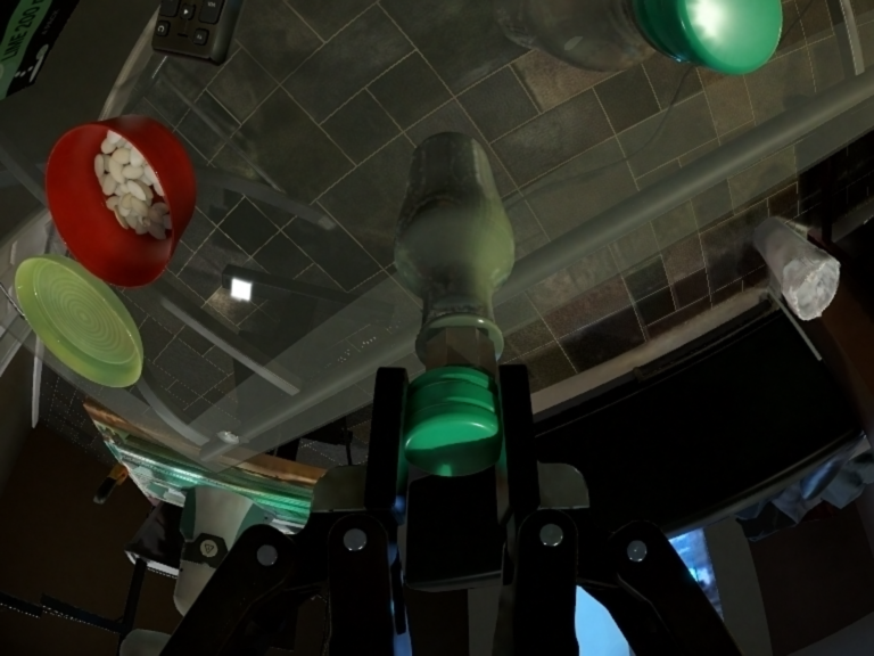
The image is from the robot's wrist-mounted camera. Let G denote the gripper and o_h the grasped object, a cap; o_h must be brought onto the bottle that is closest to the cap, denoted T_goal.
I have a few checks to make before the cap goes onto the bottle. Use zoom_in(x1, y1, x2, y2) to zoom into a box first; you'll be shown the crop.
zoom_in(390, 340, 540, 490)
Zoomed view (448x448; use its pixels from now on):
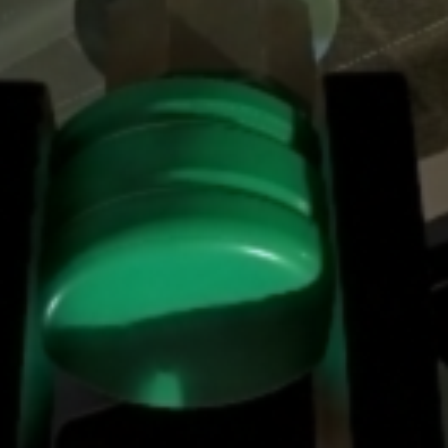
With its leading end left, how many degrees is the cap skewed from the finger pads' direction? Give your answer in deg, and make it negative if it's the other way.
0
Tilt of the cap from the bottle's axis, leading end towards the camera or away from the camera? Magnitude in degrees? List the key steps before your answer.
If it were straight, the cap would be seen about 54° from end-on
It's seen about 49° from end-on
Its rear end leans 54 - 49 = 5° towards the camera, so its leading end points away from the camera
Answer: away, 5 degrees
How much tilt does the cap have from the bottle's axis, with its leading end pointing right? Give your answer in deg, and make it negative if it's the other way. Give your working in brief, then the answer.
Leading end at (185, 179)
10 mm back along its center line: (187, 269)
If it were straight, that would be at (187, 275)
The difference has a component of 0.1 px right
At about 11.94 px/mm, that's 0.1 / 11.94 = 0.0 mm
Its rear end leans asin(0.0 / 10) = 0° that way
Answer: 0
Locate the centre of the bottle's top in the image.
(211, 140)
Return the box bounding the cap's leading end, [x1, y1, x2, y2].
[41, 74, 329, 266]
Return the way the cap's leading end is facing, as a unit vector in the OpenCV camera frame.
[0.01, -0.62, 0.78]
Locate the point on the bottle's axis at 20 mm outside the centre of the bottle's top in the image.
(220, 335)
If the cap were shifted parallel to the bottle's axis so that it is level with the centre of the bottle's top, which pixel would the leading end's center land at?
(184, 143)
